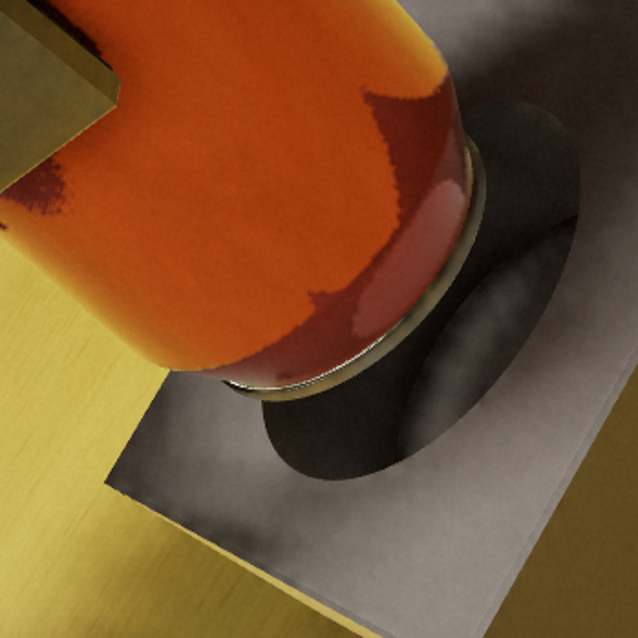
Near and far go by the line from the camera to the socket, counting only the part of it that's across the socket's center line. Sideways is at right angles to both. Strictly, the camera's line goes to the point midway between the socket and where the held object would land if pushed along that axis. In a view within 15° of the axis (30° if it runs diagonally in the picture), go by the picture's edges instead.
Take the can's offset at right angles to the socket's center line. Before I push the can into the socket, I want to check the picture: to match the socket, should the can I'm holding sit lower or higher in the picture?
higher

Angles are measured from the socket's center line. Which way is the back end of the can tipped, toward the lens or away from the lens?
Toward the lens

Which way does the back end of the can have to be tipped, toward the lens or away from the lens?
Away from the lens

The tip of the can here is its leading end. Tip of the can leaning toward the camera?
No

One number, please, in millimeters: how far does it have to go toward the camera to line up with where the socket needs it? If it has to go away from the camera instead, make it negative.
+4.7 mm

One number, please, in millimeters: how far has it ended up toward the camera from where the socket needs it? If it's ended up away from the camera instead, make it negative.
-4.7 mm

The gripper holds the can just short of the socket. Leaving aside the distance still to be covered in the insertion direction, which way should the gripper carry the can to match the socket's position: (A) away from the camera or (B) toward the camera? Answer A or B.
B

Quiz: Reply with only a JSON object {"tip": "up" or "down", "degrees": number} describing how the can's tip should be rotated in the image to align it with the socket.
{"tip": "up", "degrees": 7}

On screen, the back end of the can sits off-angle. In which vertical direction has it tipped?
Up

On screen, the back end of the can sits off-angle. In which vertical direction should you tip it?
Down
